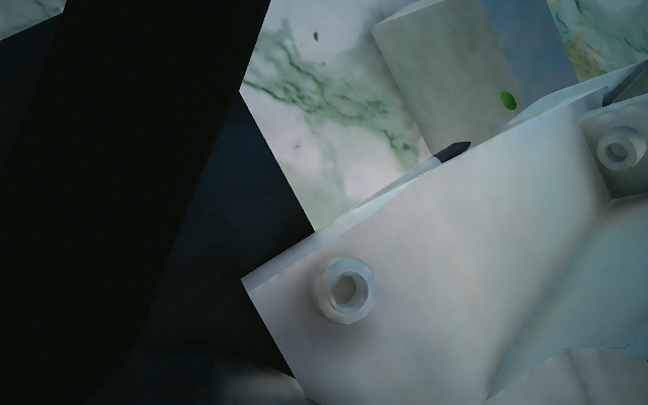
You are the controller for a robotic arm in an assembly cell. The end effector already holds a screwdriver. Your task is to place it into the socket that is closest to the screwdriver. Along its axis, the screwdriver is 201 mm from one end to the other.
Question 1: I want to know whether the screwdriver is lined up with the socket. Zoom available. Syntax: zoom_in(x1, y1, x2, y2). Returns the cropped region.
zoom_in(380, 60, 570, 250)
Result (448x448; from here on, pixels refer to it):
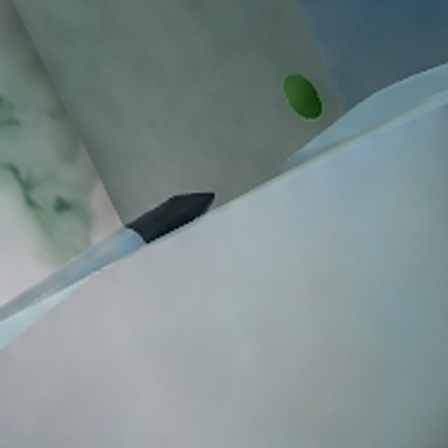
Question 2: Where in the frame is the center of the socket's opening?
(302,96)
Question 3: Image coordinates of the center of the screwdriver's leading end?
(212,195)
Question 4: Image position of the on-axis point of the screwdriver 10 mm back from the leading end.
(159,230)
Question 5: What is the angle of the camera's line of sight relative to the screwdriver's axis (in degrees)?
51
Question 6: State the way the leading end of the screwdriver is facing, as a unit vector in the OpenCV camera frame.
[0.76, -0.48, 0.43]
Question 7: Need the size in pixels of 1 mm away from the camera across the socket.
4.4
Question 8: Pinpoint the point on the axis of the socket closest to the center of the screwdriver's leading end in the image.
(192,170)
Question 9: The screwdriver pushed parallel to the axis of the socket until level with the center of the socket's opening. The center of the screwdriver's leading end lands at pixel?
(322,120)
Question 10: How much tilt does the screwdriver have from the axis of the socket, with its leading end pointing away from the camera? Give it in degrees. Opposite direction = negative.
10
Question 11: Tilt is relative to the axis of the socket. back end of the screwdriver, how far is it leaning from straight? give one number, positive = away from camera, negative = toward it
-10°
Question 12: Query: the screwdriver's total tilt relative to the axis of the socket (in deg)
10
